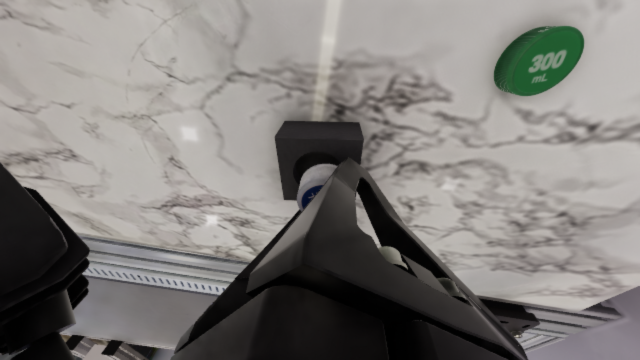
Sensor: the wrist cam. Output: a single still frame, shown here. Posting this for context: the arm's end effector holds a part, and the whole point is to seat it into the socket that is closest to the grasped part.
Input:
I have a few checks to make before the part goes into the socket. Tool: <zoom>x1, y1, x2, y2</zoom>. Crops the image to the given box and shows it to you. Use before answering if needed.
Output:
<zoom>280, 120, 390, 230</zoom>
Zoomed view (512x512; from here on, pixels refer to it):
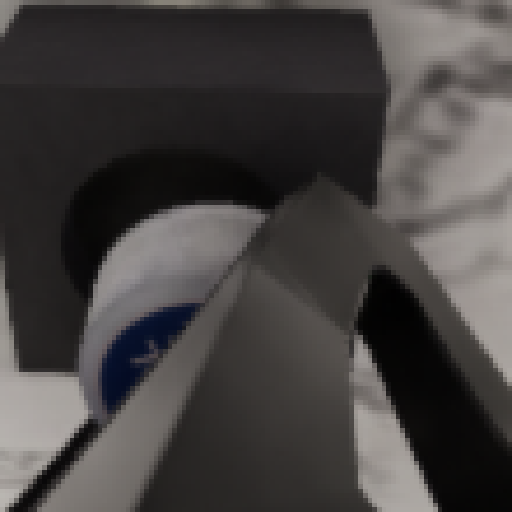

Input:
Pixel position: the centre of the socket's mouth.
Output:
(177, 252)

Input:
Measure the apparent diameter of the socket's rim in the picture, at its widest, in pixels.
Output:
235

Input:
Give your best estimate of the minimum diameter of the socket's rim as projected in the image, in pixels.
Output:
194

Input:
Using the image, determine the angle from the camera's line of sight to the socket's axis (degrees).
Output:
34

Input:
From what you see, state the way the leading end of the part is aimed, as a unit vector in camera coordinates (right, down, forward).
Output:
[0.08, -0.58, 0.81]

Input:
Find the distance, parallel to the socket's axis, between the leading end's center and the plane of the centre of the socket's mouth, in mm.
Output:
11 mm

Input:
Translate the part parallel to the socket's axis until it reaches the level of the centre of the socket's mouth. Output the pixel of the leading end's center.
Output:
(219, 257)
